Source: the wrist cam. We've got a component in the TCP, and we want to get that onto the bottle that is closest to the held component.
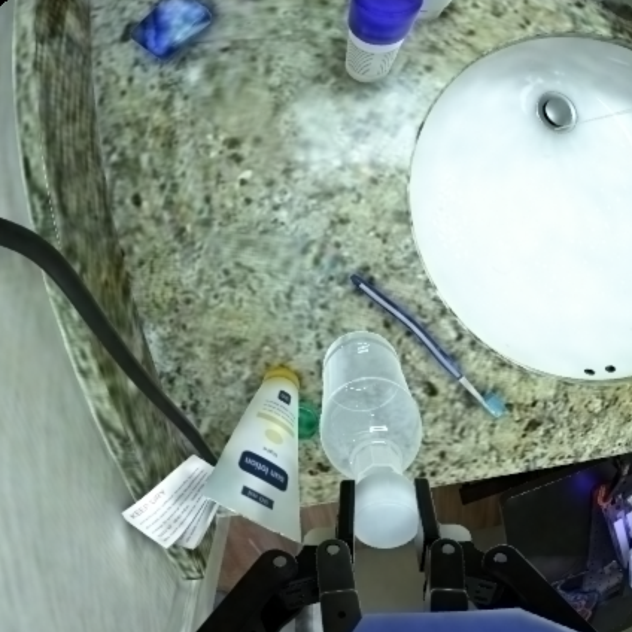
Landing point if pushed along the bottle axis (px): (379, 472)
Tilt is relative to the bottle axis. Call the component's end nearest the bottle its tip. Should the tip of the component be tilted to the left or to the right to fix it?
The tip should be tilted to the left.
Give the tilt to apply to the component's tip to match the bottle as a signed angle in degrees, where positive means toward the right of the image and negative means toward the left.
-5°
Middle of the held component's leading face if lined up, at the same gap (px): (384, 507)
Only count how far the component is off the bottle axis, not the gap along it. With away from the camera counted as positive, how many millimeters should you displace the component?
6.0 mm
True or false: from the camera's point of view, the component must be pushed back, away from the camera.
True
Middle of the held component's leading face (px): (384, 497)
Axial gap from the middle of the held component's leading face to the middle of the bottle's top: 18.4 mm
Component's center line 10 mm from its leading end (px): (385, 512)
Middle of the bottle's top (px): (379, 482)
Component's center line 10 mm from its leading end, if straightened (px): (387, 512)
